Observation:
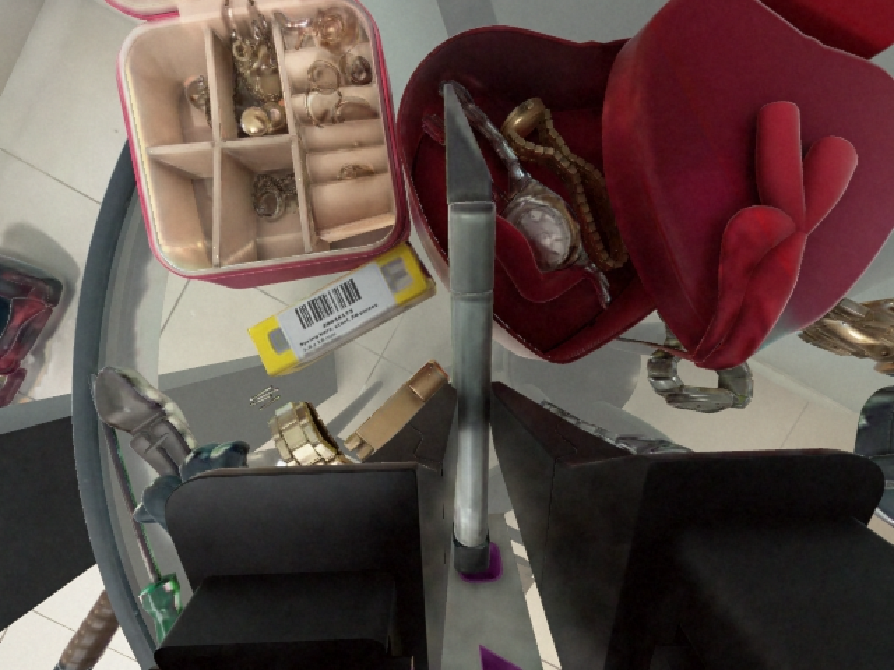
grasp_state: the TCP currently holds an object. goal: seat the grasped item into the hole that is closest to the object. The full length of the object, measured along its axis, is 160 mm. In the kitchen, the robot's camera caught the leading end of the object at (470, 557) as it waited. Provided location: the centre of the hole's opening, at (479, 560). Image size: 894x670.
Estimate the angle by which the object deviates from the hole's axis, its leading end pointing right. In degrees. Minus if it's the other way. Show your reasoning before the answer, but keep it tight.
Leading end at (470, 557)
50 mm back along its center line: (470, 457)
If it were straight, that would be at (467, 458)
The difference has a component of 3.0 px right
At about 2.84 px/mm, that's 3.0 / 2.84 = 1.1 mm
Its tail end leans asin(1.1 / 50) = 1° that way, so its leading end points left
So: -1

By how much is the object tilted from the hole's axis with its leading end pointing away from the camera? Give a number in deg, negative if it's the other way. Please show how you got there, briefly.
If it were straight, the object would be seen about 35° from end-on
It's seen about 36° from end-on
Its tail end leans 36 - 35 = 1° away from the camera, so its leading end points towards the camera
So: -1

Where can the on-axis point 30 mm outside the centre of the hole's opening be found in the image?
(478, 504)

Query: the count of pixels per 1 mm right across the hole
2.5

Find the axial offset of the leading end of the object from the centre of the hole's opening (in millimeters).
1.8 mm

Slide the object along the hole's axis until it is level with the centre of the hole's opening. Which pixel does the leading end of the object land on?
(470, 560)
